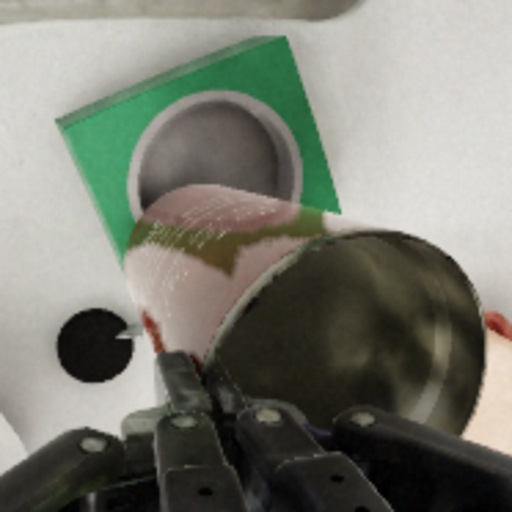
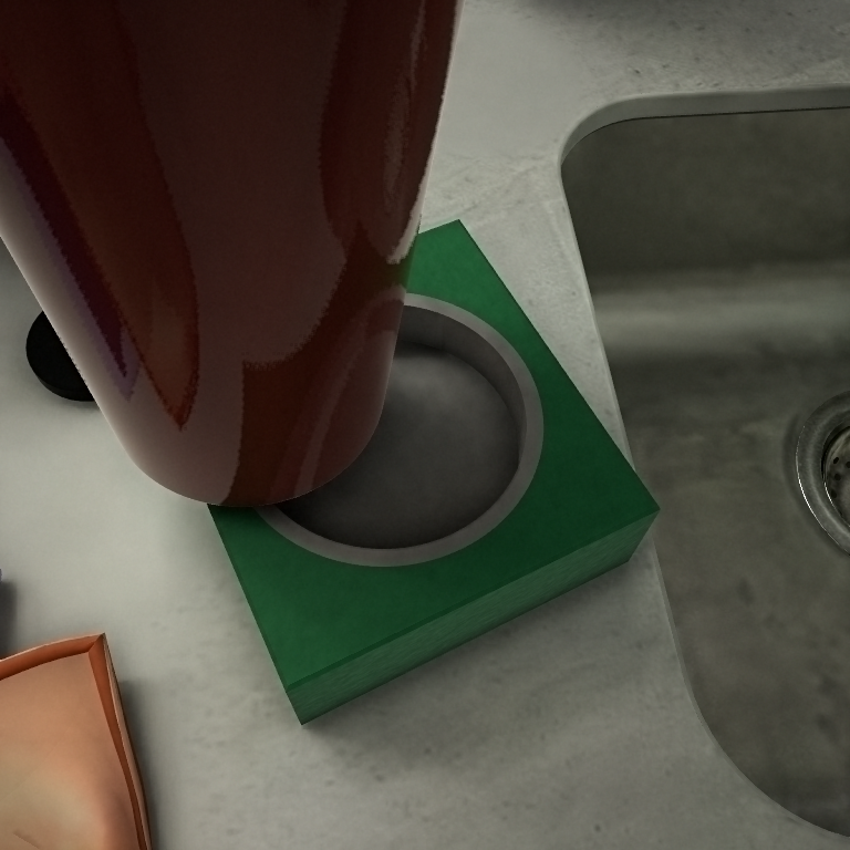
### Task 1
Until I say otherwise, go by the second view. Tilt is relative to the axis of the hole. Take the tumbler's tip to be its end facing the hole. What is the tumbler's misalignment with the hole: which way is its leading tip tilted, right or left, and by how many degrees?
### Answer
Left, 3.5 degrees
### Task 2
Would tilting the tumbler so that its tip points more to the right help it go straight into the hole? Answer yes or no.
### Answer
yes
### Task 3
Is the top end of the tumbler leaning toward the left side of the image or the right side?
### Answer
Right side
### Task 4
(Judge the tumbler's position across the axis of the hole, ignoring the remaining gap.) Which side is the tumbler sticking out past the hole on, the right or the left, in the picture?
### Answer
left
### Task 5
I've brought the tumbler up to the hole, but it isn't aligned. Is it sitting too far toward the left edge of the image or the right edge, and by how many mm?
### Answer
The left edge, 33.0 mm
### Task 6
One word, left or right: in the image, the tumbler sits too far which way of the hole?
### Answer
left
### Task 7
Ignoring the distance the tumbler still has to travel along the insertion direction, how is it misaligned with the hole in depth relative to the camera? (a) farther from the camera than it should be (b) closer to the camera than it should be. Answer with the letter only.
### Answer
a
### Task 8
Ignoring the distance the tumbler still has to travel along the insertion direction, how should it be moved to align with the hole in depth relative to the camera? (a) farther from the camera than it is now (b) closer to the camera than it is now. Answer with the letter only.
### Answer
b
